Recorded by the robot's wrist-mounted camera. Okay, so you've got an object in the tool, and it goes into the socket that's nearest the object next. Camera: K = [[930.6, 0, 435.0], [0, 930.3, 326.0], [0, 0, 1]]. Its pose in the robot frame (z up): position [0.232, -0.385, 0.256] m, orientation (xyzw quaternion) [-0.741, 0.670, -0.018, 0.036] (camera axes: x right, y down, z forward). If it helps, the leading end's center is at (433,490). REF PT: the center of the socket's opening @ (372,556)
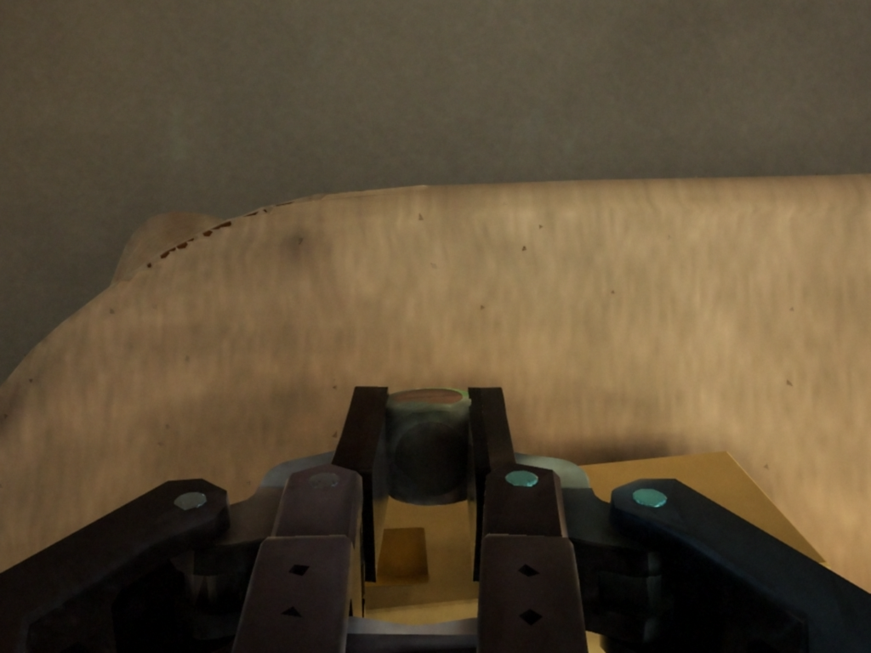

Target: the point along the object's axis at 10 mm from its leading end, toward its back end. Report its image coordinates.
(429,441)
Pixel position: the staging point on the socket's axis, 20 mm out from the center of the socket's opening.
(361,465)
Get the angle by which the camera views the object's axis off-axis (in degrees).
70
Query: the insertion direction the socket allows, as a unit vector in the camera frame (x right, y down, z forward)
[0.09, 0.96, 0.26]
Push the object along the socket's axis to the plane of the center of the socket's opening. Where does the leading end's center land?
(440,555)
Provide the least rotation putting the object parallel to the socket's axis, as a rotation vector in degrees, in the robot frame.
[1, -5, 0]
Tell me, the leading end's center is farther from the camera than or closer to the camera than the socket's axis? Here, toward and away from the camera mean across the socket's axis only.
closer
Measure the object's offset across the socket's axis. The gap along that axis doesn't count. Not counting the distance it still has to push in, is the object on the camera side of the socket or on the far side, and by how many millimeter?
On the camera side, 3.2 mm.
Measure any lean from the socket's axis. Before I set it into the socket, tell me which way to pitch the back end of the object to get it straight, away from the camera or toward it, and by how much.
Toward the camera by 5°
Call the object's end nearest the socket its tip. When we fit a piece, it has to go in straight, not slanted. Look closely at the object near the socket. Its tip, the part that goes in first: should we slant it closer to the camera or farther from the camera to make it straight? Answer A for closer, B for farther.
B
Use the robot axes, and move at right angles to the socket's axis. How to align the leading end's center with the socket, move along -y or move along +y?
+y
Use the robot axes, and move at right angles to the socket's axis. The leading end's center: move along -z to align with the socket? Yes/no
yes
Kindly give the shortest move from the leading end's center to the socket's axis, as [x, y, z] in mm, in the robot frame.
[-1.8, 13.6, -2.0]
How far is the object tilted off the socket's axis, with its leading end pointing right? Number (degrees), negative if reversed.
0
